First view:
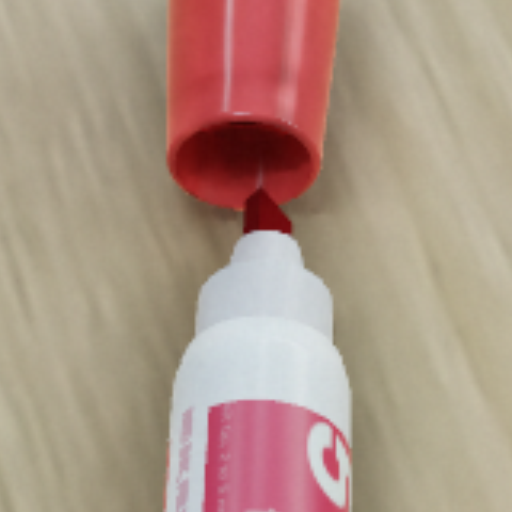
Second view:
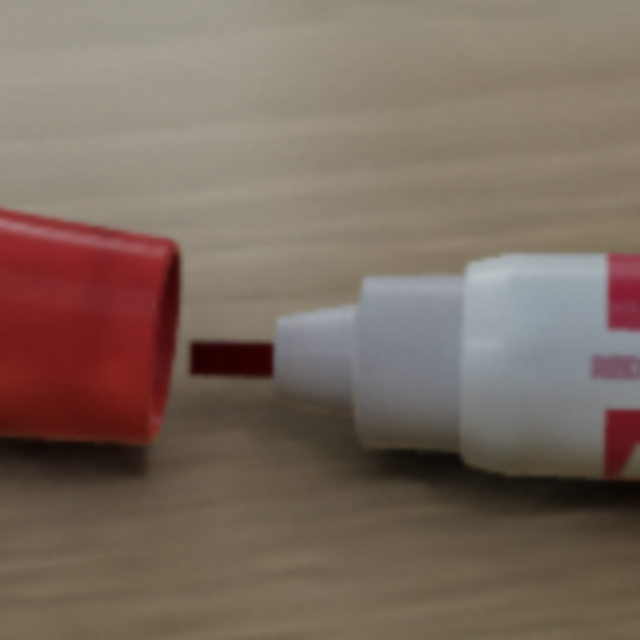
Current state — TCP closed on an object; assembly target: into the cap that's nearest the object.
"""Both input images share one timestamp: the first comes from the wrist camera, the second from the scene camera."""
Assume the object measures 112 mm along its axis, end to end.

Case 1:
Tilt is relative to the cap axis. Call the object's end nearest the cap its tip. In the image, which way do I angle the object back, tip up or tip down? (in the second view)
Tip up
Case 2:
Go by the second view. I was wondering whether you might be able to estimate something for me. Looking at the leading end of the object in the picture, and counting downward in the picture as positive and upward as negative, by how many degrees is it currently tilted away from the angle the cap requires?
+5°
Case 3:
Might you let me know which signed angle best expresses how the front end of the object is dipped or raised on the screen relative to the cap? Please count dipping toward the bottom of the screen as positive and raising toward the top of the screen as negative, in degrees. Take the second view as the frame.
+5°
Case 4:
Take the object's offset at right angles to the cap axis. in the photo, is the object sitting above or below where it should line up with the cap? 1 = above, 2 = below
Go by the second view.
2
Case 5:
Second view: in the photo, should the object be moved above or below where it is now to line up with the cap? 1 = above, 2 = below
1
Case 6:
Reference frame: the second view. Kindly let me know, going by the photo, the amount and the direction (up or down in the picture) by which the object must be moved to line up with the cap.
Up, 1 mm
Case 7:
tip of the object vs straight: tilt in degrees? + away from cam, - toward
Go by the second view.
+3°
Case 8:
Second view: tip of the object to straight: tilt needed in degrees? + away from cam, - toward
-3°
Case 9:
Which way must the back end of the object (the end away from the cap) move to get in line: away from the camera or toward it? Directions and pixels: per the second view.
Away from the camera
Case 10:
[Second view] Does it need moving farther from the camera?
No.
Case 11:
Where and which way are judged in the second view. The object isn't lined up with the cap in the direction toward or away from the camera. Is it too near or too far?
Too far
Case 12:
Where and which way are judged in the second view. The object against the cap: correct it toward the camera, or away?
toward the camera
